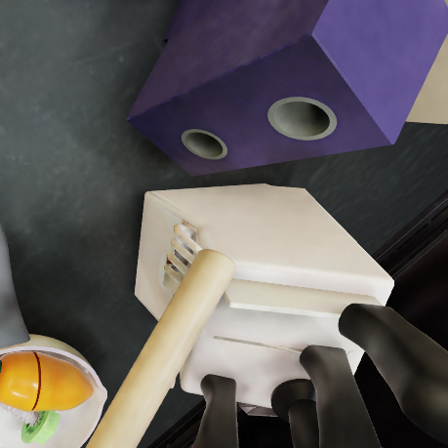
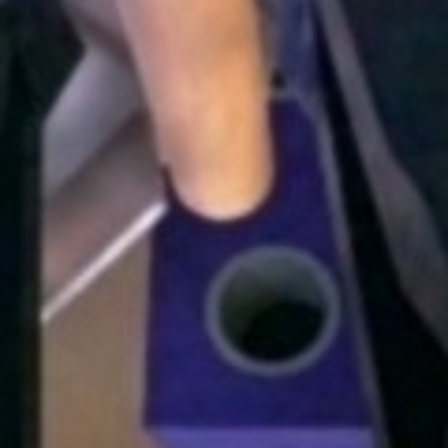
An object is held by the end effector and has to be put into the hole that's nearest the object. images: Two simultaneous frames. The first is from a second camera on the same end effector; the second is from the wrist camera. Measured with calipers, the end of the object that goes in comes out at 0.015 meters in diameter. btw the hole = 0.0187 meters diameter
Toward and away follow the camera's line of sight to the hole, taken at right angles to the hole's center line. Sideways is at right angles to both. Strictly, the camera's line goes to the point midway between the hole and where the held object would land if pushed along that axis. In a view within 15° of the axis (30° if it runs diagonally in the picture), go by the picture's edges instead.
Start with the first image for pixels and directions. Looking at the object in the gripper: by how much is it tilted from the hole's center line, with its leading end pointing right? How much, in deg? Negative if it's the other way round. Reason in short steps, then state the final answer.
Leading end at x=218, y=257
50 mm back along its center line: x=152, y=377
If it were straight, that would be at x=157, y=379
The difference has a component of 5.6 px left
At about 2.92 px/mm, that's 5.6 / 2.92 = 1.9 mm
Its back end leans asin(1.9 / 50) = 2° that way, so its leading end points right
Answer: 2
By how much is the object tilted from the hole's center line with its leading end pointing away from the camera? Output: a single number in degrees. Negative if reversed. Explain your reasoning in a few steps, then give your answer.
If it were straight, the object would be seen about 74° from end-on
It's seen about 71° from end-on
Its back end leans 74 - 71 = 3° closer to the camera, so its leading end points farther from the camera
Answer: 3
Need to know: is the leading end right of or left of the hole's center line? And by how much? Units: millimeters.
3.8 mm left
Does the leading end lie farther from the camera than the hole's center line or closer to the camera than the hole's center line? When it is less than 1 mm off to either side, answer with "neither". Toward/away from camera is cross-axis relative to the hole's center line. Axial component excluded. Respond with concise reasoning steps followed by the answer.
The first image: leading end at x=218, y=257, hole at x=300, y=119
The second image: leading end at x=223, y=172, hole at x=272, y=309
Let g be the gap along the axis, d the offset away from the first image's camera, and s the offset to the right in the first image
s ≈ -3.8 mm
In the first image it looks 49.6 mm out along the axis: 0.81 g + 0.58 d + 0.01 s = 49.6
In the second image it looks 20.7 mm out along the axis: 0.25 g + 0.92 d - 0.29 s = 20.7
Solving: g = 57.1 mm, d = 5.8 mm
Answer: farther
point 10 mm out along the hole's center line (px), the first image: x=288, y=143
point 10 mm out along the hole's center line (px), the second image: x=266, y=295
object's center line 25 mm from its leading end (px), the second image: x=209, y=117
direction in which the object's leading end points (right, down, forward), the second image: [0.03, 0.28, 0.96]
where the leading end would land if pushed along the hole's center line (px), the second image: x=266, y=270
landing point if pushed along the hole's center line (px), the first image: x=285, y=126
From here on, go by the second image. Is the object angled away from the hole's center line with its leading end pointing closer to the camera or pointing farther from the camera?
farther
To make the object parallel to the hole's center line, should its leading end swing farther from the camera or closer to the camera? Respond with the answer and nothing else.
closer
